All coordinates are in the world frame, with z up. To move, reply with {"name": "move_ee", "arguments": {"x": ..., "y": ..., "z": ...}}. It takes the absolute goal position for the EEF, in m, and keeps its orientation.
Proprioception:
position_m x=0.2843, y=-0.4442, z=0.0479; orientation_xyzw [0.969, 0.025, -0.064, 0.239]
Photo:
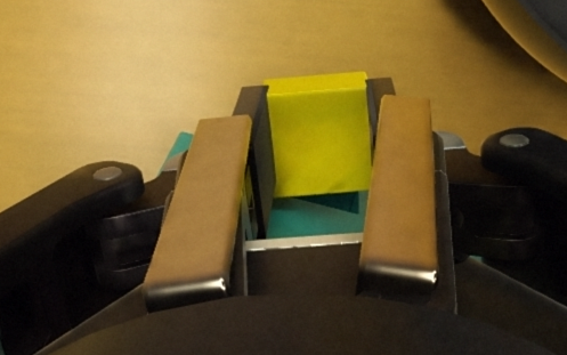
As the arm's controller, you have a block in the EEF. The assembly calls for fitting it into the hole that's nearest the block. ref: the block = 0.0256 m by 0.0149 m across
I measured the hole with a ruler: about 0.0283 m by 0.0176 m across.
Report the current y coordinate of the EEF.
-0.4442 m
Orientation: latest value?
[0.969, 0.025, -0.064, 0.239]
